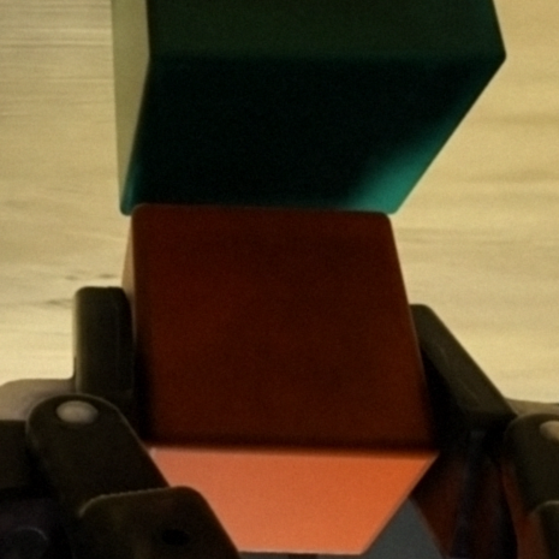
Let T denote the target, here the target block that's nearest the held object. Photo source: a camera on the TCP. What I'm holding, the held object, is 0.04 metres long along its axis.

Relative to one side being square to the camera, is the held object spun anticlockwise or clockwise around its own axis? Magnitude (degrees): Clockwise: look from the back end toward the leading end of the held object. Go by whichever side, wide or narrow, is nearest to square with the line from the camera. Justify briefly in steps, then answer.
Across its leading end, its midline runs from (121, 269) to (359, 277)
Square to the camera, that would run from (122, 283) to (362, 262)
So it's rolled about 13° clockwise
=> 13 deg clockwise

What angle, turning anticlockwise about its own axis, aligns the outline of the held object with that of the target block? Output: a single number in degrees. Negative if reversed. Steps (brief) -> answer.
Across its leading end, its midline runs from (121, 269) to (359, 277)
Matched to the target block, that would run from (121, 269) to (359, 277)
So it's rolled about 0°
=> 0

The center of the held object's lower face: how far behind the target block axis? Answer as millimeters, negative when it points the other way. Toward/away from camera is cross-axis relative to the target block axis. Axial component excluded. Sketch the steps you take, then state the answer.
Leading end at (240, 273), target block at (290, 149)
Gap along the axis ≈ 15.1 mm
Pushed straight on, it lands at (232, 192)
Its miss has a component of 35.6 px away from the viewer
Scale that way ≈ 2.8 px/mm
Offset = 35.6 / 2.8 = 12.7 mm
=> 12.7

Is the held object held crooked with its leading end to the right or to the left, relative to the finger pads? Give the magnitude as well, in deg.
1 deg left

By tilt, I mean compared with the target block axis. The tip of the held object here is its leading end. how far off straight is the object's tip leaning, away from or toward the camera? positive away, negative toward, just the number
+11°

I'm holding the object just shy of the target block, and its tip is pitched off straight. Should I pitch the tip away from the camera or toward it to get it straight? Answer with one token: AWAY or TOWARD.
TOWARD

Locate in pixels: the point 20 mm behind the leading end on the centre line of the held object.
(251, 382)

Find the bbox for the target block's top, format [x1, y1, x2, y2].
[118, 58, 513, 219]

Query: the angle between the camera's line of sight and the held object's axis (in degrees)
57

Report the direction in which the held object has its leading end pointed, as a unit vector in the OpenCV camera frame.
[0.02, -0.80, 0.60]

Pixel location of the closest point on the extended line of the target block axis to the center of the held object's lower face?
(301, 235)
